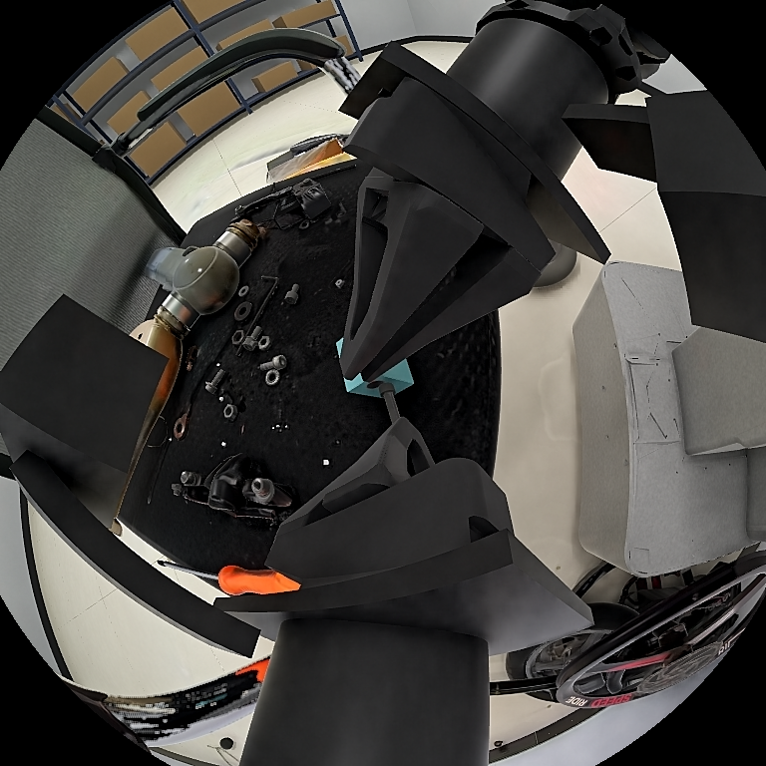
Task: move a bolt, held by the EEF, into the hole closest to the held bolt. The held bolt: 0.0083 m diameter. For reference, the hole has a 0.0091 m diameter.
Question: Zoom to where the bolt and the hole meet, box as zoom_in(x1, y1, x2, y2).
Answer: zoom_in(330, 330, 430, 430)
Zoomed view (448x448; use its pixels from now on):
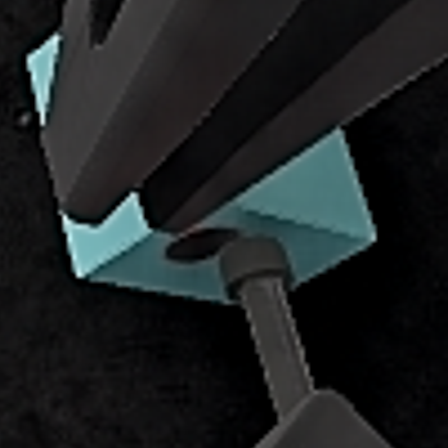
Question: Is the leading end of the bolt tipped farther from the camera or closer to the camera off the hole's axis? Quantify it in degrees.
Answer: farther, 8 degrees
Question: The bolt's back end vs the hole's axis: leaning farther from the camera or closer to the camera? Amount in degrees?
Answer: closer, 8 degrees
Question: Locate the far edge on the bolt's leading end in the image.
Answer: (253, 266)
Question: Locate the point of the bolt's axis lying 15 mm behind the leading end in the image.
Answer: (282, 361)
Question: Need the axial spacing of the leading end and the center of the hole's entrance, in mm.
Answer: 2.3 mm
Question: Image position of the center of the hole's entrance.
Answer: (202, 245)
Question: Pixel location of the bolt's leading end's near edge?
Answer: (244, 232)
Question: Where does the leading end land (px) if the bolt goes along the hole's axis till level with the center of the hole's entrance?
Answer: (243, 232)
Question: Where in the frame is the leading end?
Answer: (248, 250)
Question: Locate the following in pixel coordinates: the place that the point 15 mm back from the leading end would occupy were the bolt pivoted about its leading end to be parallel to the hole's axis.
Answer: (283, 368)
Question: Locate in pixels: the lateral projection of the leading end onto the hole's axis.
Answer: (207, 262)
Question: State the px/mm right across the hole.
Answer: 8.5
